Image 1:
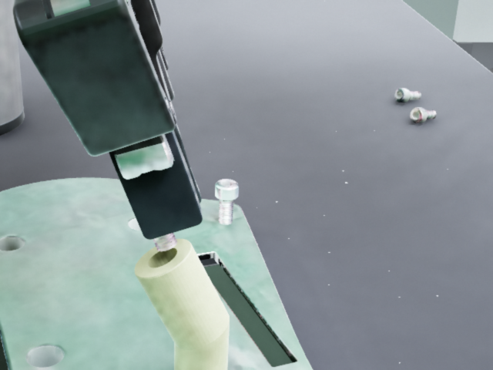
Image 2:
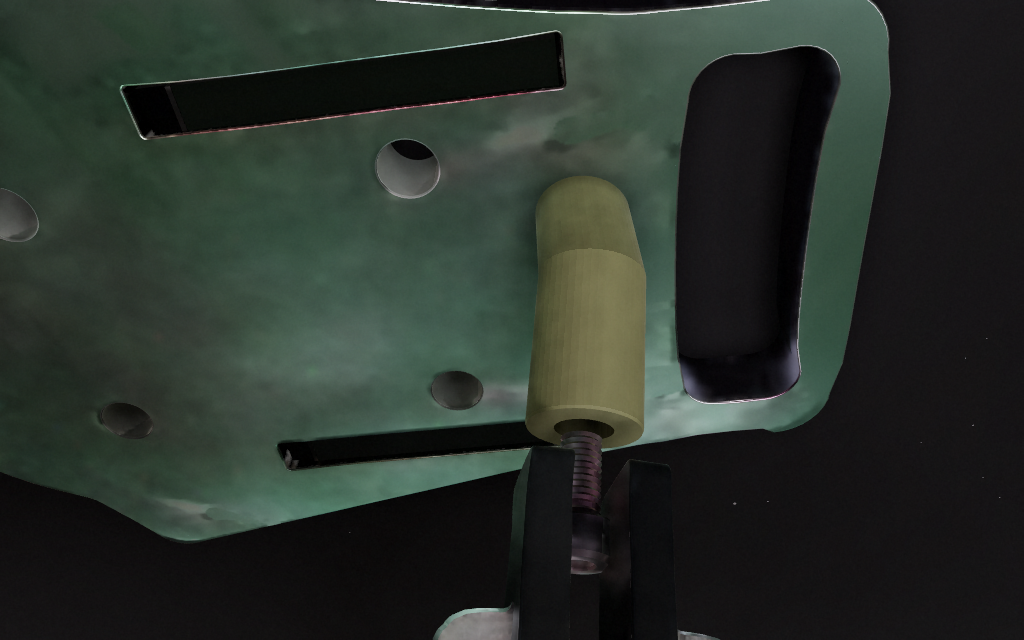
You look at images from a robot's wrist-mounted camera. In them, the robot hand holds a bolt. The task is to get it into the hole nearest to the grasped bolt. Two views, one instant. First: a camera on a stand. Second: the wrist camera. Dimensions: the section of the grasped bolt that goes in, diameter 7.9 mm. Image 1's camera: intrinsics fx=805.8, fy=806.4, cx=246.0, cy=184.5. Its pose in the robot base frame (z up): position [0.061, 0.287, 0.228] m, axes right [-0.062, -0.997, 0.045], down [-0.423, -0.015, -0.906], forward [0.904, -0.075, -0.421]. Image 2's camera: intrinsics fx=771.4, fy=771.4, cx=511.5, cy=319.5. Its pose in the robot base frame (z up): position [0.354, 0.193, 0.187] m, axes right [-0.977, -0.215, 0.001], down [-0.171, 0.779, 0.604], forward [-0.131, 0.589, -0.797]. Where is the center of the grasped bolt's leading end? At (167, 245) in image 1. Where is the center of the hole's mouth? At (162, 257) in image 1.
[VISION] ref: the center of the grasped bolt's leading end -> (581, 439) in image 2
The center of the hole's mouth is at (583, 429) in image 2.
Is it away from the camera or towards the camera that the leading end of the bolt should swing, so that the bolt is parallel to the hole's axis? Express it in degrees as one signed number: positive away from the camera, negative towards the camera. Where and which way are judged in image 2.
-5
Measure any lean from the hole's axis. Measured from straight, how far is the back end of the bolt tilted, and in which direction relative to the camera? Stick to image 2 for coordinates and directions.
5°, toward the camera
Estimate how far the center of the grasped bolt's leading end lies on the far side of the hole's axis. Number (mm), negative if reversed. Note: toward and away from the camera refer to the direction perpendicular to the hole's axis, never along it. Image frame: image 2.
-4
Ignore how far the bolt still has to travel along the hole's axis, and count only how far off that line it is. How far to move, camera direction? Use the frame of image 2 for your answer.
4 mm away from the camera.
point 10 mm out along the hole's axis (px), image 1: (150, 235)
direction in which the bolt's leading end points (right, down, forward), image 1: [0.31, 0.86, 0.41]
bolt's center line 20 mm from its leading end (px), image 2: (577, 544)
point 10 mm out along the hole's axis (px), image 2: (581, 479)
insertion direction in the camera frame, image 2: [0.09, -0.88, 0.46]
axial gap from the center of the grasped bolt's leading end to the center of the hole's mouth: 3 mm
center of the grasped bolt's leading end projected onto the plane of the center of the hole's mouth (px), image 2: (582, 423)
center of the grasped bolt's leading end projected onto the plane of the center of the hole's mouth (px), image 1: (171, 252)
